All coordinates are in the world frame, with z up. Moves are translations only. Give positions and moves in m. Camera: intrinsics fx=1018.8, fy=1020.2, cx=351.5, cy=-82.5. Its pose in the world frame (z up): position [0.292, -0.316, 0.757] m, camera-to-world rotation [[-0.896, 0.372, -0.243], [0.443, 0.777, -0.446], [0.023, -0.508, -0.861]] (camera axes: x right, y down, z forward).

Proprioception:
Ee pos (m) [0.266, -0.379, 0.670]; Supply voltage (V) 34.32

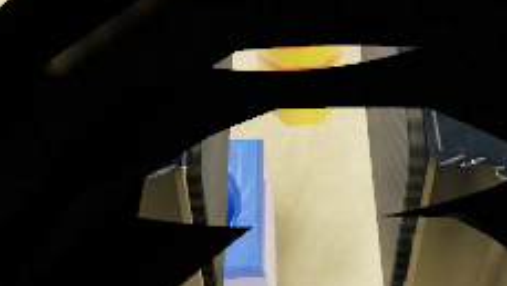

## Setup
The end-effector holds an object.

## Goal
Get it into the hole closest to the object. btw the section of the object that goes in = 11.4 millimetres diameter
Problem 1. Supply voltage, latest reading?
34.32 V
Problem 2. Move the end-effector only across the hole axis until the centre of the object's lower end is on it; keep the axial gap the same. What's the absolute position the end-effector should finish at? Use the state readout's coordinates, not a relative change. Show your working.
Now at [0.266, -0.379, 0.670]
Move by [0.020, -0.001, 0.000]
x: 0.266 + 0.020 = 0.286
y: -0.379 - 0.001 = -0.380
z: 0.670 + 0.000 = 0.670
Answer: [0.286, -0.380, 0.670]
